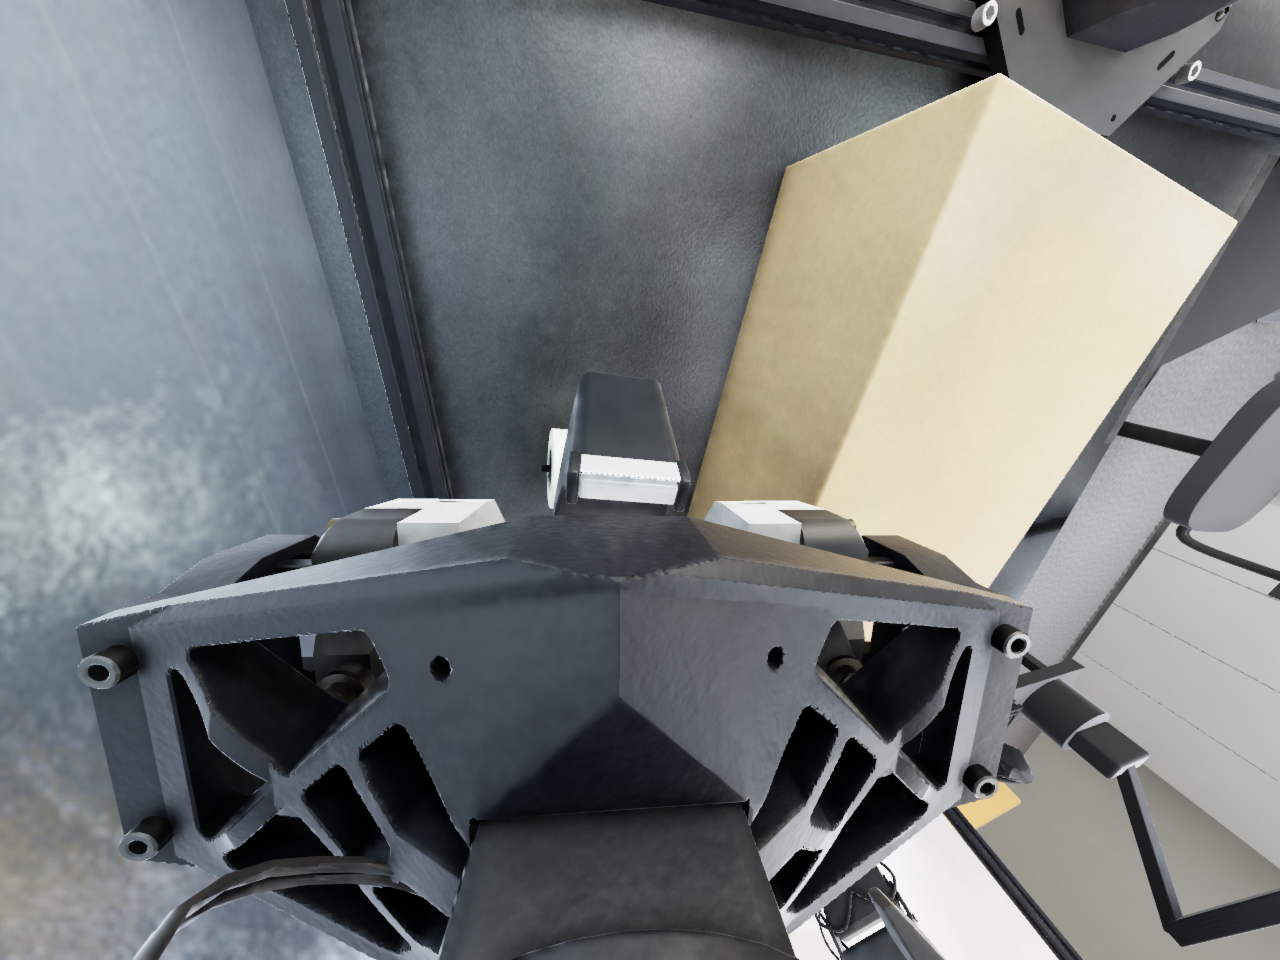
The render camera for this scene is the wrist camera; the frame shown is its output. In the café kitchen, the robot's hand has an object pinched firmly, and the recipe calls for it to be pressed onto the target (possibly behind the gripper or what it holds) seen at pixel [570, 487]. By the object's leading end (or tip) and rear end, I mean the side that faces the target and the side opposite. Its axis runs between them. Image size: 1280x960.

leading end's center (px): [602, 519]
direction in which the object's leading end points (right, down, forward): [-0.08, -0.60, 0.80]
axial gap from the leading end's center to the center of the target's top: 3.81 cm
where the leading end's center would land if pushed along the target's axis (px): [590, 485]
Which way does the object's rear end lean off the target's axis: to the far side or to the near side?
far side
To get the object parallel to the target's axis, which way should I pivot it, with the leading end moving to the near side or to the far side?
far side
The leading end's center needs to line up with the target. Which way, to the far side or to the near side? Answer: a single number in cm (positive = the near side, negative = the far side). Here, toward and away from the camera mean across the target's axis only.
0.30
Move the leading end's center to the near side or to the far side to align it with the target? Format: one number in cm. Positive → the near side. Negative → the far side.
0.30
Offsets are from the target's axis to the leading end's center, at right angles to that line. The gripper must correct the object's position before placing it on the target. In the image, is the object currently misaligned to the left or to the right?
To the right
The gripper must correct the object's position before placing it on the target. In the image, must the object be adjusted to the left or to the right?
To the left
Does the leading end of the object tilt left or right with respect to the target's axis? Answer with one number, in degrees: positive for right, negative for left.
12.4
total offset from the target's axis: 1.18 cm
